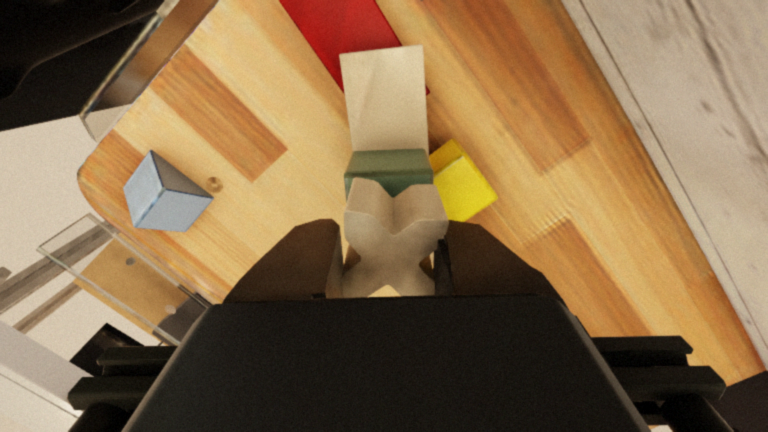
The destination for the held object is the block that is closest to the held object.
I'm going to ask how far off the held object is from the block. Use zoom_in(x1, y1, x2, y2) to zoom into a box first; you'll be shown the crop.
zoom_in(270, 70, 460, 260)
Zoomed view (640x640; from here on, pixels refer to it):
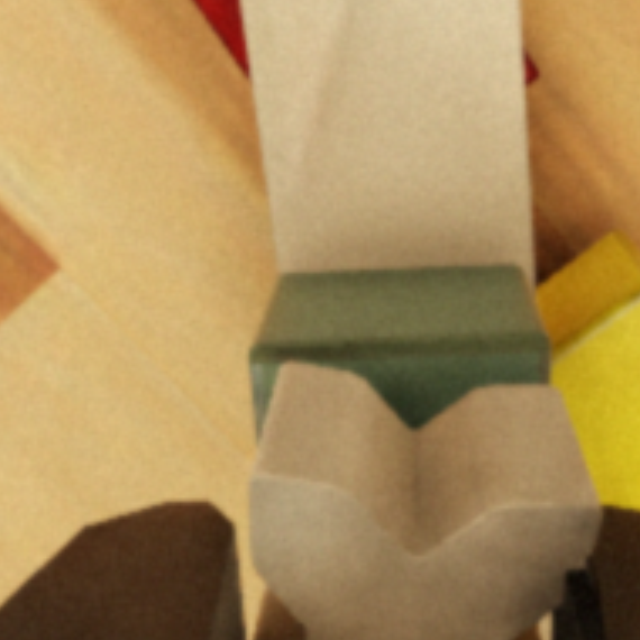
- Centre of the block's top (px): [404, 486]
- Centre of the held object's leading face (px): [406, 501]
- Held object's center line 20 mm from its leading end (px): [407, 613]
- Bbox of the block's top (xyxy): [245, 335, 553, 622]
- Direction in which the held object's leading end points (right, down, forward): [0.01, -0.42, 0.91]
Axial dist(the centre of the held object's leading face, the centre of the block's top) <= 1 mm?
No
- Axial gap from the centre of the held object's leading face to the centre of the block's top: 9.8 mm
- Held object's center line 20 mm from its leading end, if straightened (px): [409, 614]
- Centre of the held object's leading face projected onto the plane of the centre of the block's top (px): [405, 458]
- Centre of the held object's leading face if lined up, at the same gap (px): [405, 531]
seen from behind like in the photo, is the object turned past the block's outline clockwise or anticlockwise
clockwise
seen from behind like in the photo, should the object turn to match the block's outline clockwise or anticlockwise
anticlockwise
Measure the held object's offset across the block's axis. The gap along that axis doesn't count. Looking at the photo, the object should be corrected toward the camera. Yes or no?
No
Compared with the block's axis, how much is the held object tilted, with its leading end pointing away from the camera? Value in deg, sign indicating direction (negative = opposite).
0
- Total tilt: 0°
